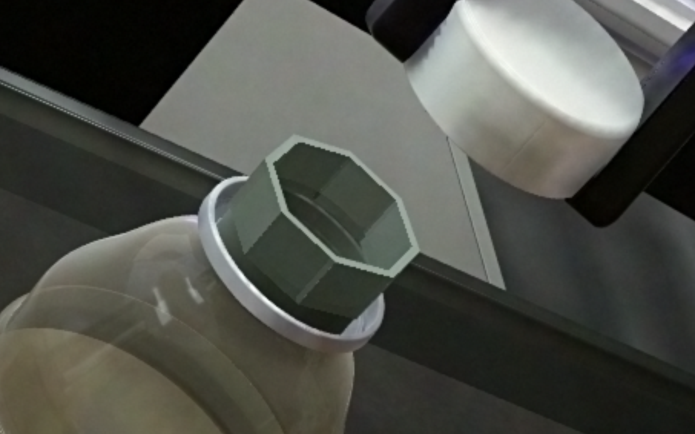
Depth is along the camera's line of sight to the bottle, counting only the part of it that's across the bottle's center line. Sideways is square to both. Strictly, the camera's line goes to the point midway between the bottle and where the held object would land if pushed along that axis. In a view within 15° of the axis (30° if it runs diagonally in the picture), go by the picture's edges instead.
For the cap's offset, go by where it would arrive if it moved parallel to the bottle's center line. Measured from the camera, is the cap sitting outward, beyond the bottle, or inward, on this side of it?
Inward
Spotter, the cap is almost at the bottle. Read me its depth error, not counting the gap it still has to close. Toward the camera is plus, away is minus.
+9.7 mm
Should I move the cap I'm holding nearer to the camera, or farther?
I should move it farther.
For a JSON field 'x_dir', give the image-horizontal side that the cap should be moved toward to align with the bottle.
left
